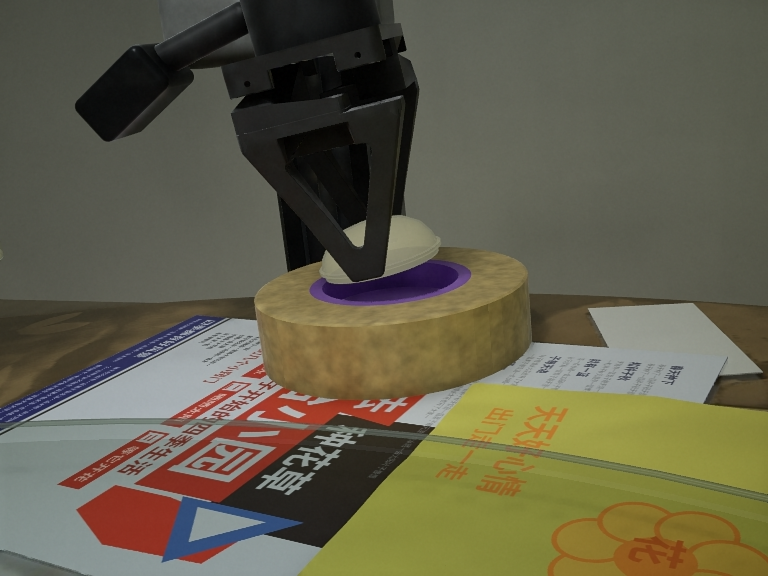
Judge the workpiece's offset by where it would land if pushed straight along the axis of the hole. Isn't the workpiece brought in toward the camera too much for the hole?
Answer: No

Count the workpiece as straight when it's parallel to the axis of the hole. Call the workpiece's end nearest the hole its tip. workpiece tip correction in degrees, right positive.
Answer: -9

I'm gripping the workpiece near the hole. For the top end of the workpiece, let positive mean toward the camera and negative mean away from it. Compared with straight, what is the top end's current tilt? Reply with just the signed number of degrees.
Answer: -2

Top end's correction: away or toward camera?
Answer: toward

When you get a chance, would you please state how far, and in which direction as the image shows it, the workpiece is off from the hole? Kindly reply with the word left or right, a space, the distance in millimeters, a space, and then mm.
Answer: left 3 mm

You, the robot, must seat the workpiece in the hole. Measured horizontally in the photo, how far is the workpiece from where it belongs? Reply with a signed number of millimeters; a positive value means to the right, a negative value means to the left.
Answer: -3 mm
